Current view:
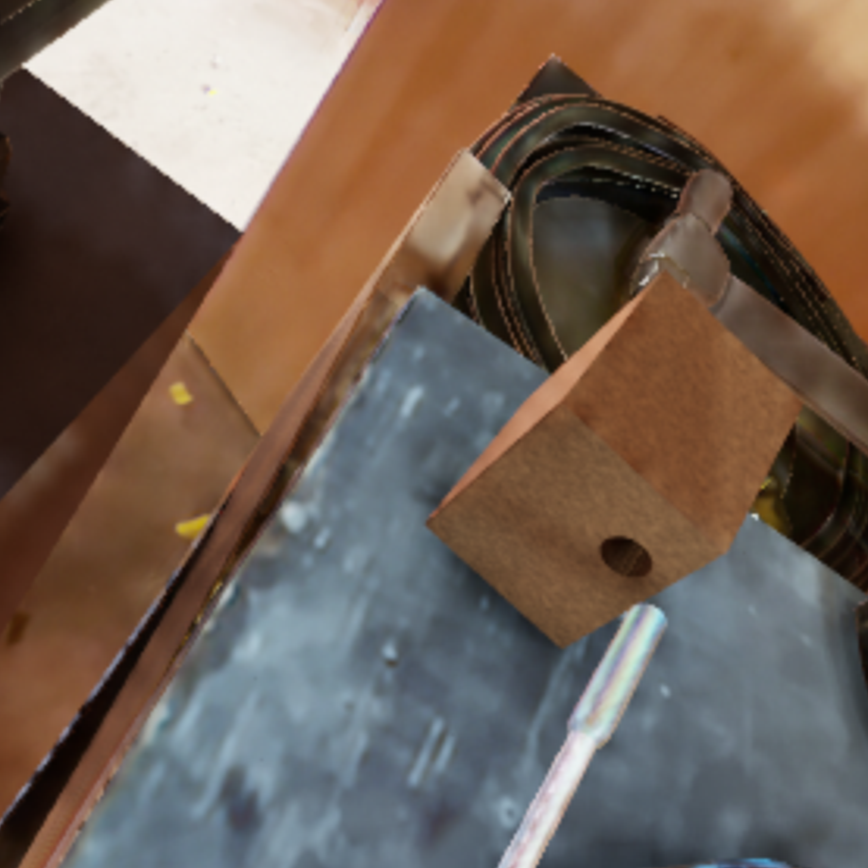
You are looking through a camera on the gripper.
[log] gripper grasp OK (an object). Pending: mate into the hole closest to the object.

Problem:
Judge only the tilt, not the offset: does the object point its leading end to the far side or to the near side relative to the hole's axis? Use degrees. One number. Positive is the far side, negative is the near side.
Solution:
0

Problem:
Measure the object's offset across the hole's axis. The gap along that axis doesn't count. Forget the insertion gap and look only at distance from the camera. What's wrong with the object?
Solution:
Too far from the camera.

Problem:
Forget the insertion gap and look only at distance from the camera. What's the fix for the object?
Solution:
Move it toward the camera.

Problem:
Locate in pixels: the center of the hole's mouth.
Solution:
(626, 557)

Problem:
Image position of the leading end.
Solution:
(648, 616)

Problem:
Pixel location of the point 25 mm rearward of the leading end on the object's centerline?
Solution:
(600, 703)

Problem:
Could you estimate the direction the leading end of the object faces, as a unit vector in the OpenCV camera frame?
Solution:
[0.44, -0.58, 0.68]

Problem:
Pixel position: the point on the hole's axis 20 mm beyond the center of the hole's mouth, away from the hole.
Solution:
(587, 621)

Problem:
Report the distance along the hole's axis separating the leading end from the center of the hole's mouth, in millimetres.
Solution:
7.1

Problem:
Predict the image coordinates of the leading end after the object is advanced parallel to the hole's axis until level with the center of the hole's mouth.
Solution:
(661, 593)

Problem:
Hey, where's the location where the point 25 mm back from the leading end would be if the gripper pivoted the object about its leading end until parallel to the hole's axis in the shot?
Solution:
(600, 703)
